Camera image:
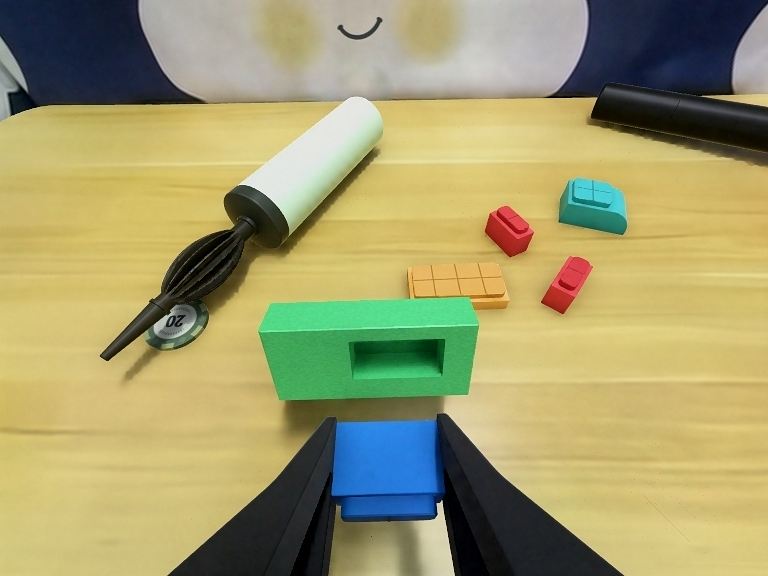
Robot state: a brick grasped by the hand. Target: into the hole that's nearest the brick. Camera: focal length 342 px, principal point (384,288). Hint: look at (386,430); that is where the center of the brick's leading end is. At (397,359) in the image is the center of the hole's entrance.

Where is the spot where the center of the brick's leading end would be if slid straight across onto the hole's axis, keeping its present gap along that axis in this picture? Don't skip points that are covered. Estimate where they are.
(401,426)
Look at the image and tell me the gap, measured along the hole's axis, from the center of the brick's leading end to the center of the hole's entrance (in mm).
29.2 mm
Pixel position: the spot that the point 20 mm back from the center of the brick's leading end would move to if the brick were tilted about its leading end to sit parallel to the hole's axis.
(388,495)
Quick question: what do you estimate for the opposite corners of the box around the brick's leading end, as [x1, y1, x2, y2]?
[335, 419, 438, 439]
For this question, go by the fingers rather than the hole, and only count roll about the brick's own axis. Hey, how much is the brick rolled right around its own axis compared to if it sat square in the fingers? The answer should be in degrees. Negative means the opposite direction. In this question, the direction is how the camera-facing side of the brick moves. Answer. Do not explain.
1.3
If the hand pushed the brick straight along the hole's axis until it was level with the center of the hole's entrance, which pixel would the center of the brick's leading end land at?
(385,363)
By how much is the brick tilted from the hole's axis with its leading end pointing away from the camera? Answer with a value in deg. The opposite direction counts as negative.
-15.6
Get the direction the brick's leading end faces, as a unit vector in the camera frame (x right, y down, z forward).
[-0.02, -0.75, 0.66]
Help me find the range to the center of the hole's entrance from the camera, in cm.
13.6 cm
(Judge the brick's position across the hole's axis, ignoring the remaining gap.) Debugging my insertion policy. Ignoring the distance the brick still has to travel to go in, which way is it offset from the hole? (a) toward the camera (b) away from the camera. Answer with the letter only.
b
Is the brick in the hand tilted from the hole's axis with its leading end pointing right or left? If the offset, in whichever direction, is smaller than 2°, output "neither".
neither
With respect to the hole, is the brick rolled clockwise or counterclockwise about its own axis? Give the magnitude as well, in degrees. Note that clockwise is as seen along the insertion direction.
clockwise, 1.1°
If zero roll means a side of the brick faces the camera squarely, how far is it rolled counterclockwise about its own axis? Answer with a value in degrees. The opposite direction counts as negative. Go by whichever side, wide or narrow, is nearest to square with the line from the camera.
-0.5
